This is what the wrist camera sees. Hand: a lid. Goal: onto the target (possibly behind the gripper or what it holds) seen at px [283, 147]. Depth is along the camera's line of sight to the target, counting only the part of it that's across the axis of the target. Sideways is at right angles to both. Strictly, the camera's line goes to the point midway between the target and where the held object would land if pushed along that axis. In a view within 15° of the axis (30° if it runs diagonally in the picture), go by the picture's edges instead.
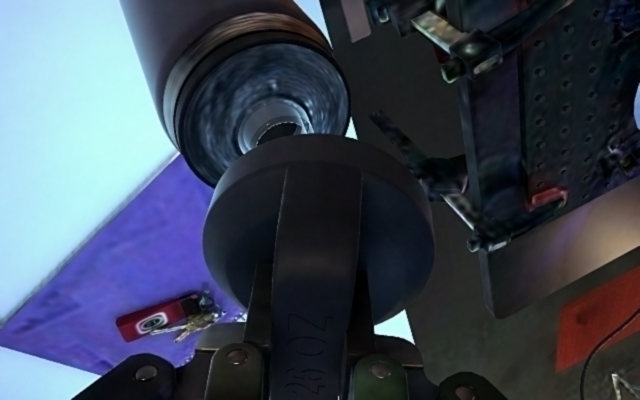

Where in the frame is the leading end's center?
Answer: (320, 227)
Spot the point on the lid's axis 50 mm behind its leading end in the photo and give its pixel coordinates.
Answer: (308, 346)
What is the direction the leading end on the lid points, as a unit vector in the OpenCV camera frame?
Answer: [0.07, -0.62, 0.78]
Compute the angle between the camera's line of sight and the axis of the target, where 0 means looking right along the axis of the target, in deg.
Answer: 38 degrees
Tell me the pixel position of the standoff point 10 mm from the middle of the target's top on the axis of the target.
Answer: (291, 161)
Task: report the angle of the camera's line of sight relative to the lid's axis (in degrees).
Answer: 41 degrees
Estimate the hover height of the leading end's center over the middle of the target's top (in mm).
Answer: 47.5 mm
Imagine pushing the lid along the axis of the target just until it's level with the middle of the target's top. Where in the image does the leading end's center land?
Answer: (276, 152)
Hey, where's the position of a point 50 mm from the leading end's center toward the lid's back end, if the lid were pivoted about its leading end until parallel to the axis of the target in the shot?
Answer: (386, 339)
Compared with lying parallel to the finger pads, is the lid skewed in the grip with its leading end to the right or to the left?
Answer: right
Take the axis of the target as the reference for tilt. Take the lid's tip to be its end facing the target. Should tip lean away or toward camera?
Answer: toward
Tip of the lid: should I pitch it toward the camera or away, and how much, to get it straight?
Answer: Toward, 12°
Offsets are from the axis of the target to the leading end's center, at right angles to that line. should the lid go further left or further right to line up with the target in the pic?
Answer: further right
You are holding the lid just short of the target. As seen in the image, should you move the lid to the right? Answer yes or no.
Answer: Yes
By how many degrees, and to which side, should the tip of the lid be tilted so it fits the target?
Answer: 23° to the left
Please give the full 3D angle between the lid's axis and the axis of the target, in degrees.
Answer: 25 degrees
